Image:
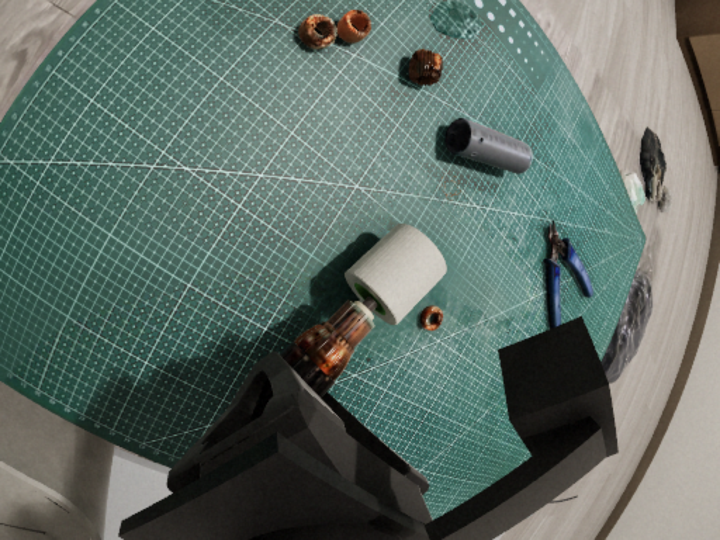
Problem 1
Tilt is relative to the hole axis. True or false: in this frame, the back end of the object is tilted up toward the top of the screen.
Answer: False
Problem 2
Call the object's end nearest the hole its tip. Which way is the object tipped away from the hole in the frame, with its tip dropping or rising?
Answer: rising
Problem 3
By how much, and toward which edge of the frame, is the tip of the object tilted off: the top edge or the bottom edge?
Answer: 2° toward the top edge
